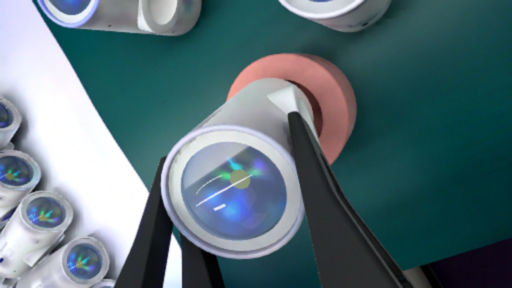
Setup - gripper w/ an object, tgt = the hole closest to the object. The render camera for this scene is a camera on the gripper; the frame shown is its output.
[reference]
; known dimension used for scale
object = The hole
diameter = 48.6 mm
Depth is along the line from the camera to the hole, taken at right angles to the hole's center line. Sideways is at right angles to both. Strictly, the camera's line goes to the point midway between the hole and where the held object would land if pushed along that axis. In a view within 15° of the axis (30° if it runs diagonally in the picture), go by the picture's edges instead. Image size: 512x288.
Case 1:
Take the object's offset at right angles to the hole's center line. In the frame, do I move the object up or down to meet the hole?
down

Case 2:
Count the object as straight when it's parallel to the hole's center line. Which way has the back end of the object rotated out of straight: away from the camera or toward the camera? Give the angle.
Toward the camera, 7°

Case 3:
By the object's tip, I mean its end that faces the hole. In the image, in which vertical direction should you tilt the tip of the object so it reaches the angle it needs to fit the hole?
Down

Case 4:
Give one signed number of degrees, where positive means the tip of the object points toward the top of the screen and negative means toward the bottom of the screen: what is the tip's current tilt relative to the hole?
10

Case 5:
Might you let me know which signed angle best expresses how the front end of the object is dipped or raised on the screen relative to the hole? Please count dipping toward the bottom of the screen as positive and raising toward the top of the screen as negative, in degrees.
-10°

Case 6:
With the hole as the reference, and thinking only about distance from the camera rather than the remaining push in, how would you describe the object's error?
Further from the camera than the target
